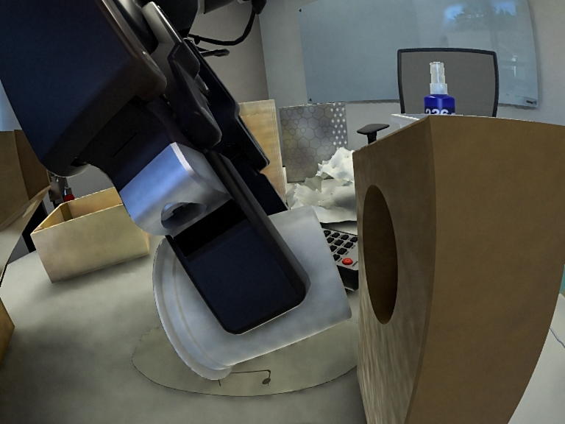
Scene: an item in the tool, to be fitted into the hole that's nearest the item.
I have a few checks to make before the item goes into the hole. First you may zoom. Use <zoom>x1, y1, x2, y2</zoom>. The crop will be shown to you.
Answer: <zoom>160, 80, 460, 380</zoom>
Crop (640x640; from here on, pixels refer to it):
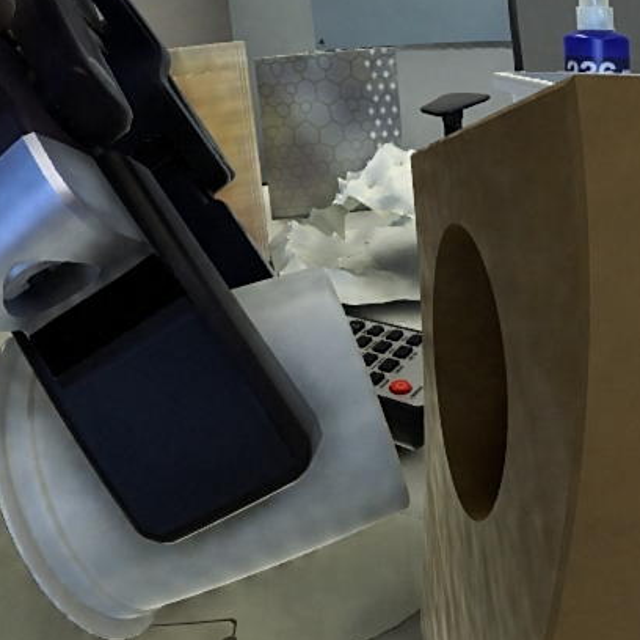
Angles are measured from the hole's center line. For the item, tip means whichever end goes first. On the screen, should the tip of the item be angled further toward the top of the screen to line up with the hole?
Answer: No
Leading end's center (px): (367, 384)
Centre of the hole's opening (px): (462, 372)
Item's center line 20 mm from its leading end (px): (235, 432)
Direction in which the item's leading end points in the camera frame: [0.93, -0.35, -0.07]
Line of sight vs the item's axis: 87.9 degrees
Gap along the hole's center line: 13.9 mm
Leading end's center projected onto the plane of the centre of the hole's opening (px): (462, 375)
